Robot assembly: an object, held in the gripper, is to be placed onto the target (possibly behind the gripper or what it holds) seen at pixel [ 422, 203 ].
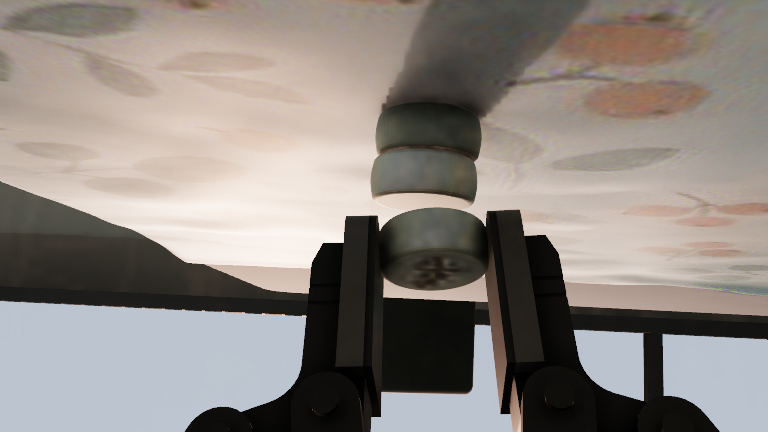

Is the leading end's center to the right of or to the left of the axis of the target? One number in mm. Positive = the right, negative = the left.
2.4
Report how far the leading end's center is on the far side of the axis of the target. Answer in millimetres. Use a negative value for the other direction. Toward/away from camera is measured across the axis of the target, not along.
-4.8
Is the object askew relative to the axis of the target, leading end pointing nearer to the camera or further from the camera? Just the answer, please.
Further
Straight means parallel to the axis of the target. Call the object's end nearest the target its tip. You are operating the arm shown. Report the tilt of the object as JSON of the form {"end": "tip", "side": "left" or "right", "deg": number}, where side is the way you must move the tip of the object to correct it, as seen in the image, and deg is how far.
{"end": "tip", "side": "right", "deg": 5}
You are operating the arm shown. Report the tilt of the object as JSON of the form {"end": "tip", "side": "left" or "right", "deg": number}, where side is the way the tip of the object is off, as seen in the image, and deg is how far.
{"end": "tip", "side": "left", "deg": 5}
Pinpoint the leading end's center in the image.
x=432, y=230
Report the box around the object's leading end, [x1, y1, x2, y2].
[378, 204, 486, 253]
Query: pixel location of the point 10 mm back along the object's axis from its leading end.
x=434, y=271
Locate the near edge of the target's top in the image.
x=422, y=191
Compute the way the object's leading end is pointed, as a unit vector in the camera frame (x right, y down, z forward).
[-0.02, -0.88, 0.47]
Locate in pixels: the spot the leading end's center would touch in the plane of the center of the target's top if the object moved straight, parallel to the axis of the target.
x=433, y=199
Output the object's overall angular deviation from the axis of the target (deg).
18
